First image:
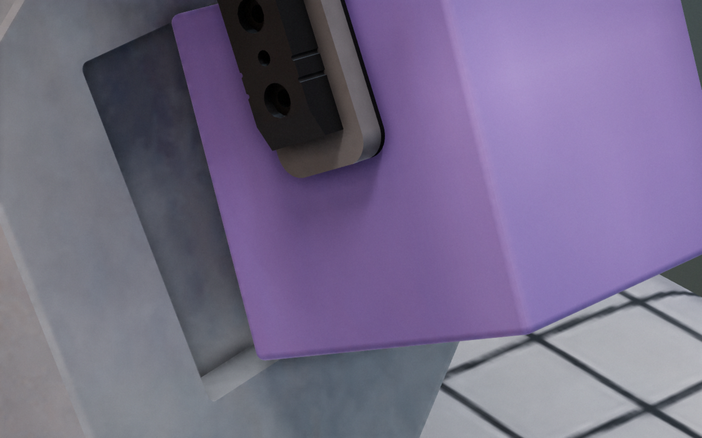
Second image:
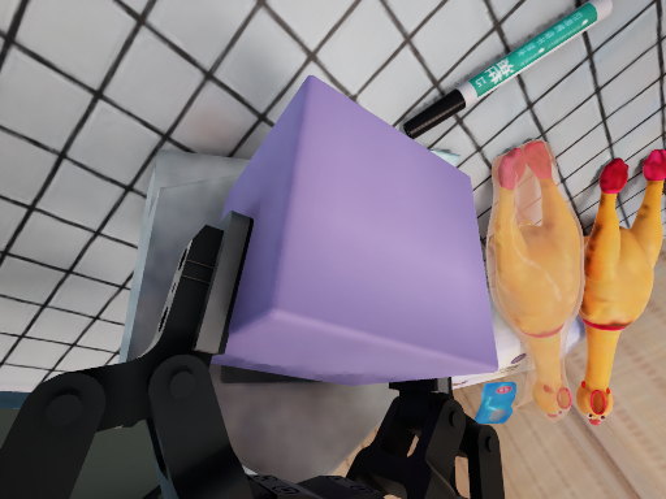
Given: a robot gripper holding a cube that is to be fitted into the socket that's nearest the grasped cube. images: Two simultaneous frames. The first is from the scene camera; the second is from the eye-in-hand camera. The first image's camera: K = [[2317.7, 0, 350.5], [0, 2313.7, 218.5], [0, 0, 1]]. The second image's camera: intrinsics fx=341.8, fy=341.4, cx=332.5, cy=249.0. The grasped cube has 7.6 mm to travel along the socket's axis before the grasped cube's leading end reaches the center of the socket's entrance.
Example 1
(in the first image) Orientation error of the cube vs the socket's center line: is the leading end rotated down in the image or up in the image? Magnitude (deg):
Up, 0.6°
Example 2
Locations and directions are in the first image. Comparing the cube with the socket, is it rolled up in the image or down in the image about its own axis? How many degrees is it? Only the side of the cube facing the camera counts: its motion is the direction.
Up, 7.9°
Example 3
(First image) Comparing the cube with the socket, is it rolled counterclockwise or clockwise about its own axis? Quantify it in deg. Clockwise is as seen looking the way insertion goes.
Clockwise, 7.9°
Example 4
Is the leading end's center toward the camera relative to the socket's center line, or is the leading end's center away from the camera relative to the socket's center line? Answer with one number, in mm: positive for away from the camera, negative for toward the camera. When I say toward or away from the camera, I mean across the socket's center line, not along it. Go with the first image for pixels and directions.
12.0
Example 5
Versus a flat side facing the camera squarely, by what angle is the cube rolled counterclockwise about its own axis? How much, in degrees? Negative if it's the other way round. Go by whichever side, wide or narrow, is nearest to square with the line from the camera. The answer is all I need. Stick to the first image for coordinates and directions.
5.5
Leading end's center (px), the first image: [328, 152]
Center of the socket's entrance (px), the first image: [264, 171]
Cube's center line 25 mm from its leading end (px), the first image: [418, 136]
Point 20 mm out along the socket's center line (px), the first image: [333, 158]
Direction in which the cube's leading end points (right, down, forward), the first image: [-0.72, 0.11, 0.68]
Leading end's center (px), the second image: [289, 289]
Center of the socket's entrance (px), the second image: [305, 299]
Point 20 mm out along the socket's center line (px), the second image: [328, 288]
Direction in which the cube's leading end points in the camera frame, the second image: [-0.56, 0.36, 0.75]
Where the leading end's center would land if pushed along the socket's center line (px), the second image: [281, 293]
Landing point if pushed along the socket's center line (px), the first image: [303, 157]
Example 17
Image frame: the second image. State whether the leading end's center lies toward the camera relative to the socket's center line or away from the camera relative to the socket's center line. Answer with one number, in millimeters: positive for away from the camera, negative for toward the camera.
-9.6
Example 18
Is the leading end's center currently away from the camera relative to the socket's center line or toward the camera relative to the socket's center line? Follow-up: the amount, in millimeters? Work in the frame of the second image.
Toward, 9.6 mm
